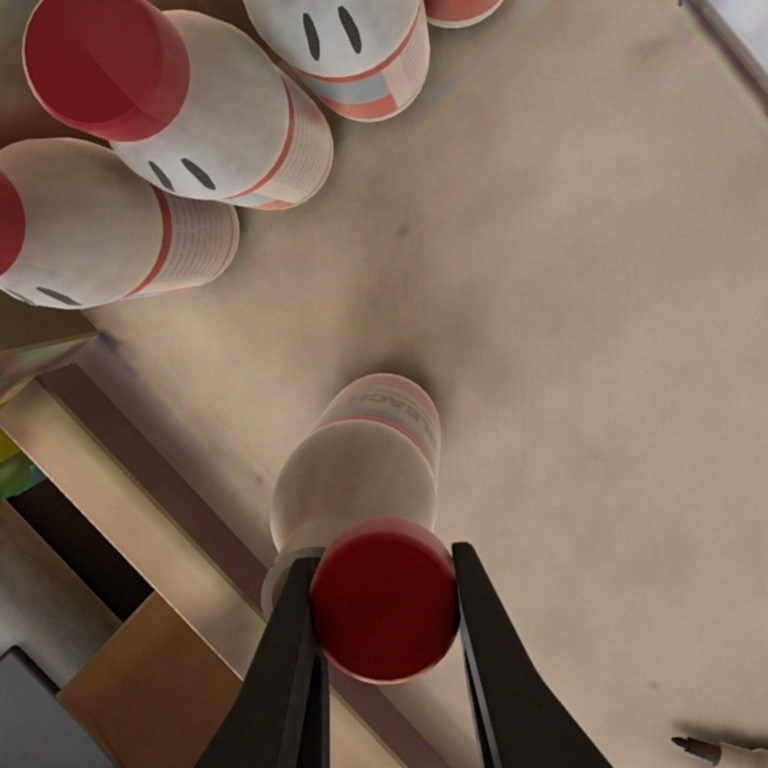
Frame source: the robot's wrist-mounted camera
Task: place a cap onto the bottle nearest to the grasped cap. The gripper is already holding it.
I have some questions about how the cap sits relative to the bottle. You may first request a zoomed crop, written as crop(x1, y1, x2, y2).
crop(200, 328, 640, 768)
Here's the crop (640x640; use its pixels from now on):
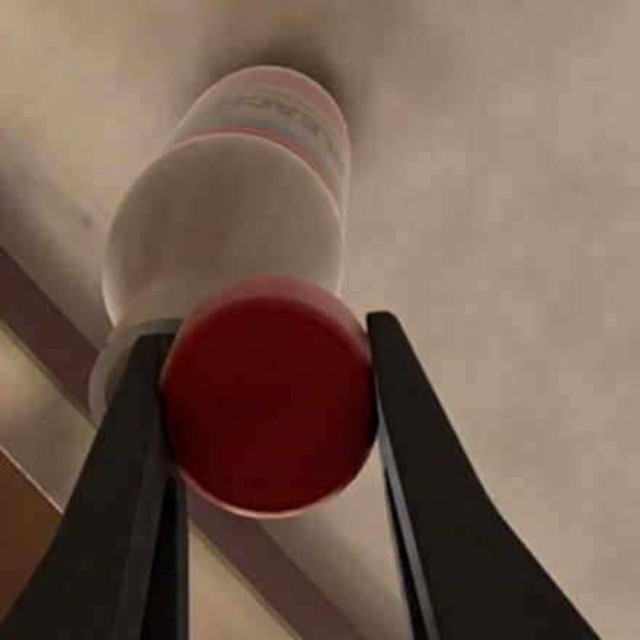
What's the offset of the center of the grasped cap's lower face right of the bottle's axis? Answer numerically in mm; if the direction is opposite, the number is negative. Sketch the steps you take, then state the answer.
Leading end at (272, 377), bottle at (171, 398)
Gap along the axis ≈ 4.5 mm
Pushed straight on, it lands at (275, 362)
Its miss has a component of 89.2 px right
Scale that way ≈ 8.03 px/mm
Offset = 89.2 / 8.03 = 11.1 mm
Answer: 11.1
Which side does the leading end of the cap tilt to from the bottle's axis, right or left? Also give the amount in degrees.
0 deg
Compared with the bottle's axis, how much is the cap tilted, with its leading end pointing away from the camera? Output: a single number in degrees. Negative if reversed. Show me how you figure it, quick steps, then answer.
Leading end at (272, 377)
10 mm back along its center line: (269, 399)
If it were straight, that would be at (265, 414)
The difference has a component of 14.8 px towards the camera
At about 8.35 px/mm, that's 14.8 / 8.35 = 1.8 mm
Its rear end leans asin(1.8 / 10) = 10° that way, so its leading end points away from the camera
Answer: 10
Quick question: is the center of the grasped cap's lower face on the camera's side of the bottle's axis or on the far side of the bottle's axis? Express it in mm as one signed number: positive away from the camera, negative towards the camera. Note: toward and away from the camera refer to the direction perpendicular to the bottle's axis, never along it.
-8.5
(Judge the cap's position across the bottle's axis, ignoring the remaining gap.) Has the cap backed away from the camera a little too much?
No
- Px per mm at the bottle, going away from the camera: 7.4
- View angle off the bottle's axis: 26 deg
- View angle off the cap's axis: 14 deg
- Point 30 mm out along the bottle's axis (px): (123, 525)
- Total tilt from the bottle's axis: 10 deg
